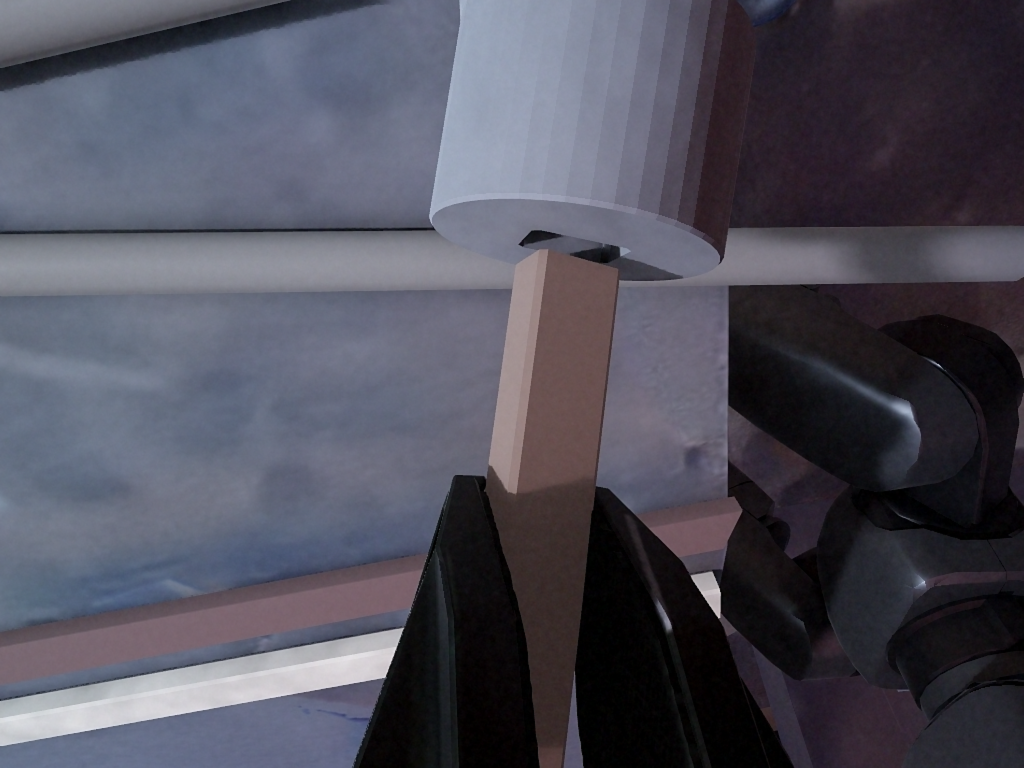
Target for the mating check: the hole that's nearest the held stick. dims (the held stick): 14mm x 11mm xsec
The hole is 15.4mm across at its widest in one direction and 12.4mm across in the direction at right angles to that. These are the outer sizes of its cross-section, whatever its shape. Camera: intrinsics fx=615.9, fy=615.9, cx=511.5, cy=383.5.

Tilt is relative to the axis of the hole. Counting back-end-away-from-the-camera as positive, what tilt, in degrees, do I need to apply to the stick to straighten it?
7 degrees
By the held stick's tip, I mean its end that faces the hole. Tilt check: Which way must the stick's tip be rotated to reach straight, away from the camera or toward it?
The tip must be rotated 7° toward the camera.
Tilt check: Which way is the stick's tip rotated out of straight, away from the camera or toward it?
The tip is rotated 7° away from the camera.
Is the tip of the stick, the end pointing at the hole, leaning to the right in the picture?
No
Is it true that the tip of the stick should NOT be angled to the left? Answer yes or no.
yes
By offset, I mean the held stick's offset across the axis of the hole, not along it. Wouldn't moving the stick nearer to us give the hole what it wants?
Yes
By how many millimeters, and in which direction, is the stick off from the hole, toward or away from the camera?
2 mm away from the camera
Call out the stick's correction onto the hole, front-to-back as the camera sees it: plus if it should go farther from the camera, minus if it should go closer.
-2 mm
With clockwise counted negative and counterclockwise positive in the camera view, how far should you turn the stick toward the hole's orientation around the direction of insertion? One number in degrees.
+11°
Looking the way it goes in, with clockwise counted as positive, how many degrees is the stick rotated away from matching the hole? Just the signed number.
+11
